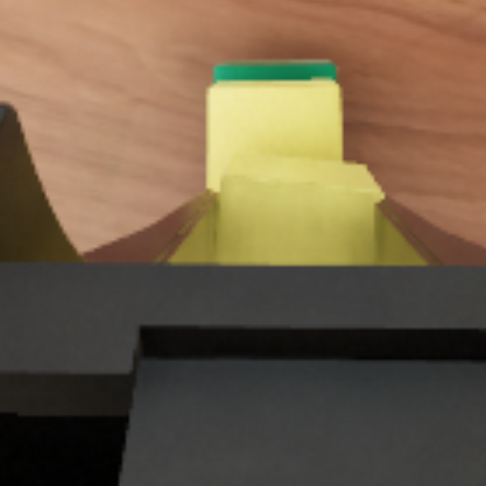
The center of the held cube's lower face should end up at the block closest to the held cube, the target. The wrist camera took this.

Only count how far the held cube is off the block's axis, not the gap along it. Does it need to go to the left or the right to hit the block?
left
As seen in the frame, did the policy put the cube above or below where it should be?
Above
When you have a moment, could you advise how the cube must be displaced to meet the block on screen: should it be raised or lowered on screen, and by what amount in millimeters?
Lowered, 1 mm
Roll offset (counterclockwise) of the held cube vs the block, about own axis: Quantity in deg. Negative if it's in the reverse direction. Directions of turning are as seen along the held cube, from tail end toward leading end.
-7
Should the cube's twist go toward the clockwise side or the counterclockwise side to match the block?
counterclockwise
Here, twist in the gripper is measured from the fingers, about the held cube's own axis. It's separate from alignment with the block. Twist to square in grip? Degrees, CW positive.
-5°
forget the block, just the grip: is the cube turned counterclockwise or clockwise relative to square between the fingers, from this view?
clockwise
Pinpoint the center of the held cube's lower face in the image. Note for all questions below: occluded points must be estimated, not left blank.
[291, 235]
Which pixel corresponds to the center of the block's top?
[276, 238]
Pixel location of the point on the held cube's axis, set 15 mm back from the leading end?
[291, 256]
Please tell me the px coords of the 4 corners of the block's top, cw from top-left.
[207, 86], [341, 83], [352, 406], [205, 409]
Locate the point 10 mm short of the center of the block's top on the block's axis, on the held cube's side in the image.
[276, 251]
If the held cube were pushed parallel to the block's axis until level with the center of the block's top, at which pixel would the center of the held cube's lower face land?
[291, 233]
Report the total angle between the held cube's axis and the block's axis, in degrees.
1°
